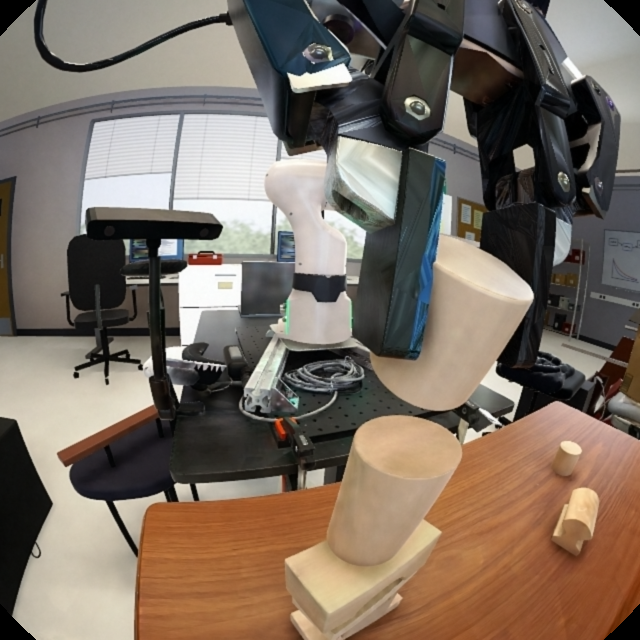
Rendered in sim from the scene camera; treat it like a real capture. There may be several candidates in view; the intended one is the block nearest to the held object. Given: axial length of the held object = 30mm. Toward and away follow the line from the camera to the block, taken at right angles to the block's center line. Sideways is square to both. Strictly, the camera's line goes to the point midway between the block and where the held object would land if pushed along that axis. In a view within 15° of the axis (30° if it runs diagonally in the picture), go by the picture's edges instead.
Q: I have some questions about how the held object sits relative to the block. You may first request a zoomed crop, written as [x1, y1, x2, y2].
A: [270, 180, 590, 500]
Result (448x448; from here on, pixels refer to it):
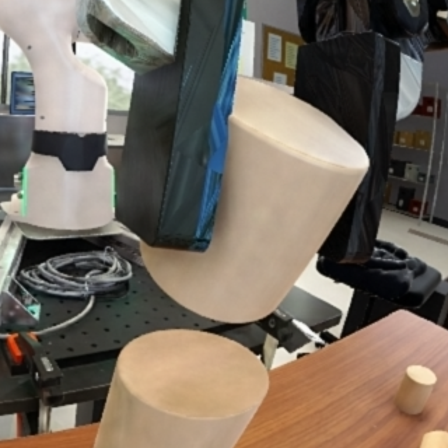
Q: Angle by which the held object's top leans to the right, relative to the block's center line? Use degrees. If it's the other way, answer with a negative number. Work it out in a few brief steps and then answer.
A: Leading end at (213, 261)
30 mm back along its center line: (287, 113)
If it were straight, that would be at (233, 92)
The difference has a component of 52.1 px to the right
At about 6.19 px/mm, that's 52.1 / 6.19 = 8.4 mm
Its top leans asin(8.4 / 30) = 16° that way, so its leading end points to the left
So: 16
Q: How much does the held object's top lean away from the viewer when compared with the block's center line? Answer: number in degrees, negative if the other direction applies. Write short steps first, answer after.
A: If it were straight, the held object would be seen about 71° from end-on
It's seen about 53° from end-on
Its top leans 71 - 53 = 18° toward the viewer, so its leading end points away from the viewer
So: -18
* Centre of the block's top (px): (194, 366)
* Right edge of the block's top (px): (270, 378)
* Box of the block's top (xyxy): [116, 327, 270, 417]
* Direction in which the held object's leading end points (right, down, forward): [-0.19, 0.79, 0.58]
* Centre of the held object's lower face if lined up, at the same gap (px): (215, 263)
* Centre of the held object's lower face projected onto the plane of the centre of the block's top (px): (193, 364)
